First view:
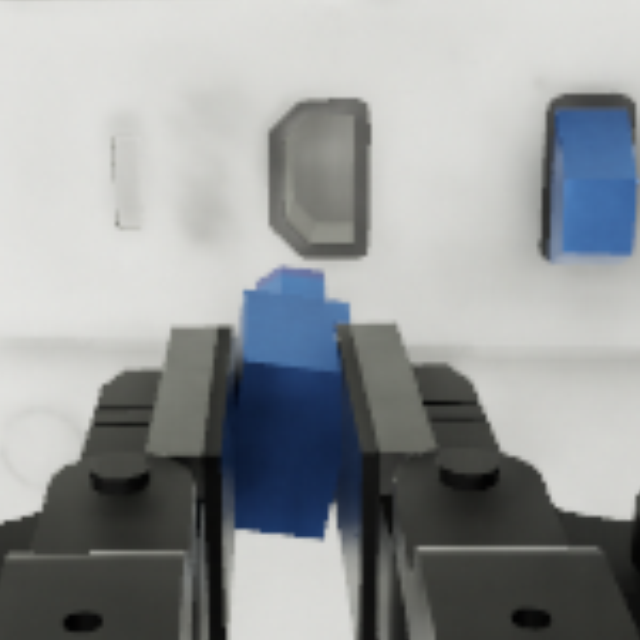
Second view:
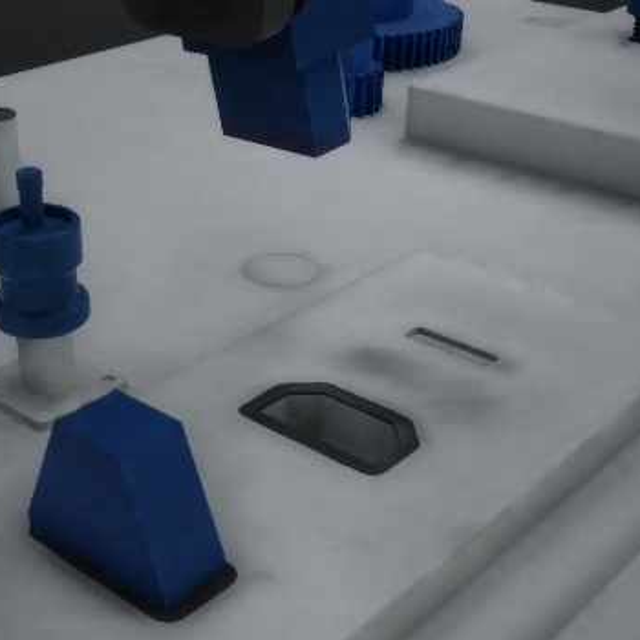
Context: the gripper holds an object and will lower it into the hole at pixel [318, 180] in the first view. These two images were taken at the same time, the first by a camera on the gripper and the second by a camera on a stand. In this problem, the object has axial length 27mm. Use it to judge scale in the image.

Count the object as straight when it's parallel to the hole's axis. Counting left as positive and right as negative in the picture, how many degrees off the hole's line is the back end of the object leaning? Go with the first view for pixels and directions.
-10°
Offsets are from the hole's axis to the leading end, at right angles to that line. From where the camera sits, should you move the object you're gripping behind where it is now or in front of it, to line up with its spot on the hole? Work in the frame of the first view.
In front
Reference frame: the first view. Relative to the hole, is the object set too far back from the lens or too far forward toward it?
Too far back from the lens, 10.6 mm.
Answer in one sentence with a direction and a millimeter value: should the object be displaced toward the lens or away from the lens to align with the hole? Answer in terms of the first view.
It should be displaced 10.6 mm toward the lens.
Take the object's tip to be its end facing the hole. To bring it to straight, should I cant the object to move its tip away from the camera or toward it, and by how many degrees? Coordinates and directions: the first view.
Tip away from the camera, 6°
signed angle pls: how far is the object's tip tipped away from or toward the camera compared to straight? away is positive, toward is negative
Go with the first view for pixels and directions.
-6°
